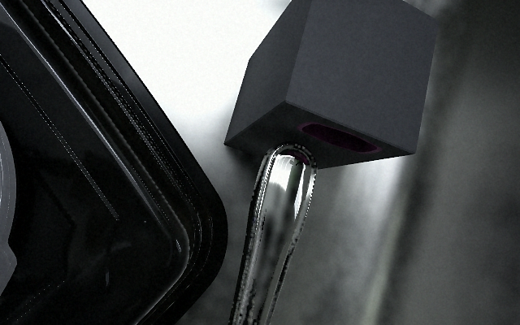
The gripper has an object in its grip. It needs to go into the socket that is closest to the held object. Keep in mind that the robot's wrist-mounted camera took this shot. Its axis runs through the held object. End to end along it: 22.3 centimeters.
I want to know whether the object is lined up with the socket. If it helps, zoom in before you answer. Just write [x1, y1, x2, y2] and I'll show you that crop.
[160, 55, 430, 325]
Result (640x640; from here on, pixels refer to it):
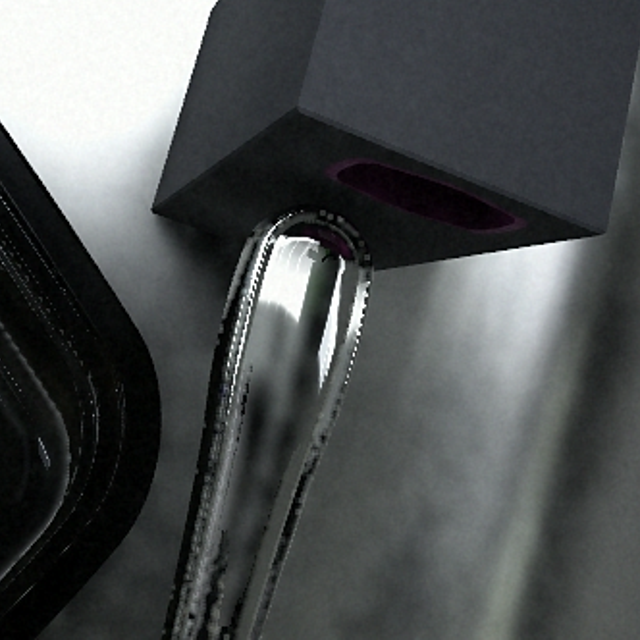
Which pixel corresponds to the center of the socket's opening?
[425, 198]
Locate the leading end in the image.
[323, 210]
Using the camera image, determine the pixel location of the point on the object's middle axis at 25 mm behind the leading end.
[281, 372]
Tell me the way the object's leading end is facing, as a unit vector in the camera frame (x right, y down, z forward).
[0.27, -0.93, 0.25]
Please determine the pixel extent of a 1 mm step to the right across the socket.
7.6
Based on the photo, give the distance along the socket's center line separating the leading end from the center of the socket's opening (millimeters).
2.1
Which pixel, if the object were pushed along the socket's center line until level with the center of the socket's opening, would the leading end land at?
[326, 197]
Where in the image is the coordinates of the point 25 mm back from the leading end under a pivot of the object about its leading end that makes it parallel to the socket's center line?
[281, 373]
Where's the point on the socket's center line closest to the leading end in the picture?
[421, 213]
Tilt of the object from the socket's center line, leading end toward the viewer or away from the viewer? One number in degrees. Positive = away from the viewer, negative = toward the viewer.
4
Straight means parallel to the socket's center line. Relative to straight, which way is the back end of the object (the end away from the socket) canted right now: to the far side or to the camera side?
Camera side
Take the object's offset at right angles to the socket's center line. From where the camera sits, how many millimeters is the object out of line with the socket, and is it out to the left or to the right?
13.5 mm, to the left
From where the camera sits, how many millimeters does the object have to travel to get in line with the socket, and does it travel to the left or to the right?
13.5 mm, to the right
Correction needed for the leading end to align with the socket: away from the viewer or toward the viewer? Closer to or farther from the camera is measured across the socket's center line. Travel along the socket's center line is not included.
toward
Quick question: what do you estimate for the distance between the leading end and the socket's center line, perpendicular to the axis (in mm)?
16.6
